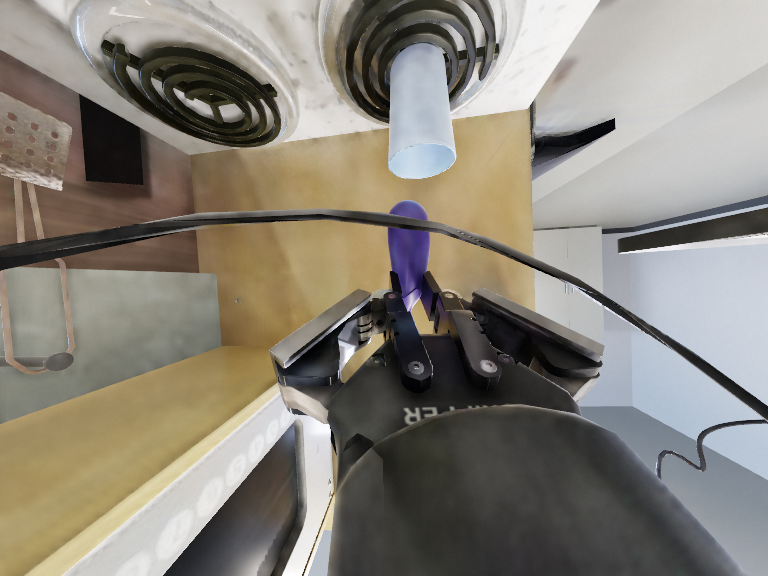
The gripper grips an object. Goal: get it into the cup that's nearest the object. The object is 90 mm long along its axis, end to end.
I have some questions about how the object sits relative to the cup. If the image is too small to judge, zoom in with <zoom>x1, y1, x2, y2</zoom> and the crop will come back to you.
<zoom>270, 60, 560, 350</zoom>
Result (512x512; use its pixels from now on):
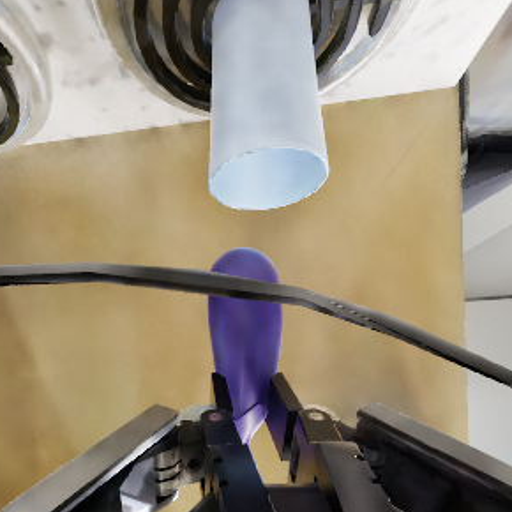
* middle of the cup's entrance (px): [267, 182]
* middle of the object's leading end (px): [240, 248]
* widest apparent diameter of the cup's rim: 116 px
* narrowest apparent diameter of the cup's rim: 57 px
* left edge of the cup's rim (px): [211, 190]
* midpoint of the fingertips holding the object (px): [244, 388]
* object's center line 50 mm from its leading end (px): [245, 368]
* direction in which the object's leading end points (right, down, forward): [-0.06, -0.99, -0.13]
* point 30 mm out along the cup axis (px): [270, 256]
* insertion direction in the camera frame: [-0.05, -1.00, -0.03]
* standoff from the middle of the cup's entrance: 25.8 mm
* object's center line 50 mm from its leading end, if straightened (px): [246, 368]
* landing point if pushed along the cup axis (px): [237, 185]
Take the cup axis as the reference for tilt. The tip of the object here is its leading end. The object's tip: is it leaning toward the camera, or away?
toward
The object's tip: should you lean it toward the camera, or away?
away
